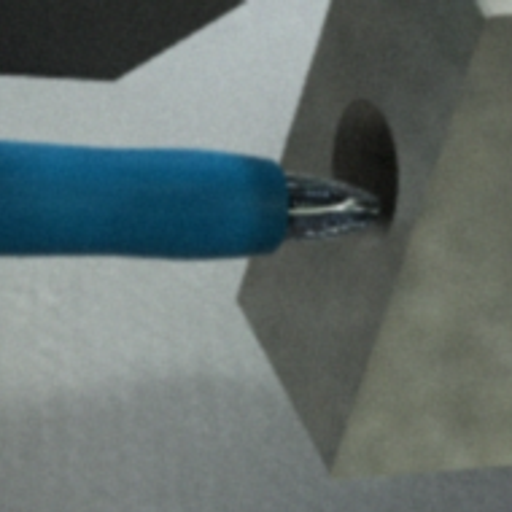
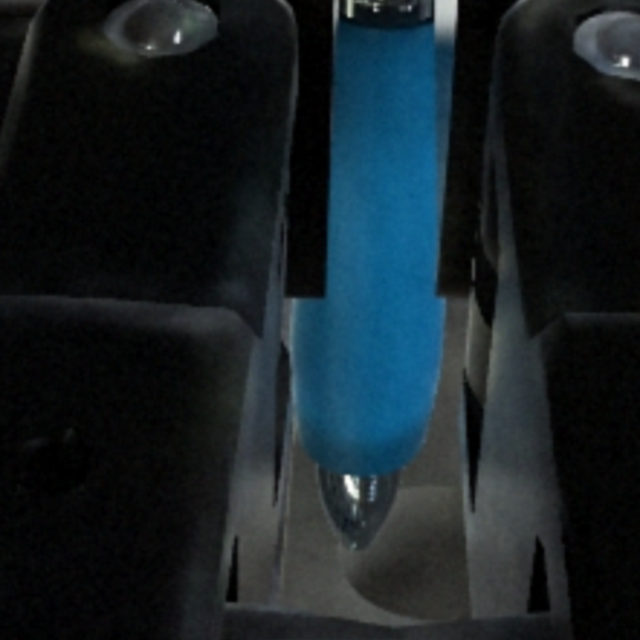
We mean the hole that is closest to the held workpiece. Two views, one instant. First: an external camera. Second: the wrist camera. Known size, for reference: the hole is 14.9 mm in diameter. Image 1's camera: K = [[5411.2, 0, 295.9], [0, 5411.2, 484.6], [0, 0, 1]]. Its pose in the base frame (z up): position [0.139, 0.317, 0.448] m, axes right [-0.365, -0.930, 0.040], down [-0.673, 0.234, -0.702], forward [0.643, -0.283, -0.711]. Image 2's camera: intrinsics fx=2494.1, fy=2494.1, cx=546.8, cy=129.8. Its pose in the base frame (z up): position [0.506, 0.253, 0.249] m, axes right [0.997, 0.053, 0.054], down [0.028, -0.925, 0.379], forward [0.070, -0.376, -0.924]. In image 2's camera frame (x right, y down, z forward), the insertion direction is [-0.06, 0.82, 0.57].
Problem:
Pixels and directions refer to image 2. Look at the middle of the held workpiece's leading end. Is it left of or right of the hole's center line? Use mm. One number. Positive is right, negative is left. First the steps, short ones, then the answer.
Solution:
Leading end at [356, 536], hole at [433, 550]
Gap along the axis ≈ 1.5 mm
Pushed straight in, it lands at [355, 550]
Its miss has a component of 77.2 px left
Scale that way ≈ 12.75 px/mm
Offset = 77.2 / 12.75 = 6.1 mm
Answer: -6.1
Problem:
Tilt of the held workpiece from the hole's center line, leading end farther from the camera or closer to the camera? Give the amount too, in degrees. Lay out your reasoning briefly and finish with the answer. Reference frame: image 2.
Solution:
If it were straight, the held workpiece would be seen about 46° from end-on
It's seen about 40° from end-on
Its rear end leans 46 - 40 = 6° closer to the camera, so its leading end points farther from the camera
Answer: 6 deg farther
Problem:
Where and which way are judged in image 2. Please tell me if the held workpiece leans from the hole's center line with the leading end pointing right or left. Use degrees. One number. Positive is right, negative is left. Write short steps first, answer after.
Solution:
Leading end at [356, 536]
30 mm back along its center line: [369, 256]
If it were straight, that would be at [364, 230]
The difference has a component of 6.8 px right
At about 14.16 px/mm, that's 6.8 / 14.16 = 0.5 mm
Its rear end leans asin(0.5 / 30) = 1° that way, so its leading end points left
Answer: -1
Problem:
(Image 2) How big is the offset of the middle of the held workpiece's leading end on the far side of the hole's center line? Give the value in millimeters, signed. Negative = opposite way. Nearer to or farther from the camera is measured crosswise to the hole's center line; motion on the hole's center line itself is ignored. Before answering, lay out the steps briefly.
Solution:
Image 2: leading end at [356, 536], hole at [433, 550]
Image 1: leading end at [374, 210], hole at [364, 172]
Let g be the gap along the axis, d the offset away from image 2's camera, and s the offset to the right in image 2
s ≈ -6.1 mm
In image 2 it looks 0.8 mm out along the axis: 0.72 g + 0.7 d + 0.01 s = 0.8
In image 1 it looks 3.9 mm across the axis (down is positive): 0.74 d - 0.67 s = 3.9
Solving: g = 1.4 mm, d = -0.3 mm
Answer: -0.3
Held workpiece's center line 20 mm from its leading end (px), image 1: [198, 204]
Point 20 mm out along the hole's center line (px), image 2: [443, 355]
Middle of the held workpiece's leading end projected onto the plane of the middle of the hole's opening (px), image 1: [387, 209]
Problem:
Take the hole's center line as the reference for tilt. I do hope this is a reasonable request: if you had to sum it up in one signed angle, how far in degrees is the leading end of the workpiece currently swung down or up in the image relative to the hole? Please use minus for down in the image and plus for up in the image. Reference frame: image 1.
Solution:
-5°
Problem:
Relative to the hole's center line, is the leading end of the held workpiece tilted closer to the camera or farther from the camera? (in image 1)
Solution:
Farther
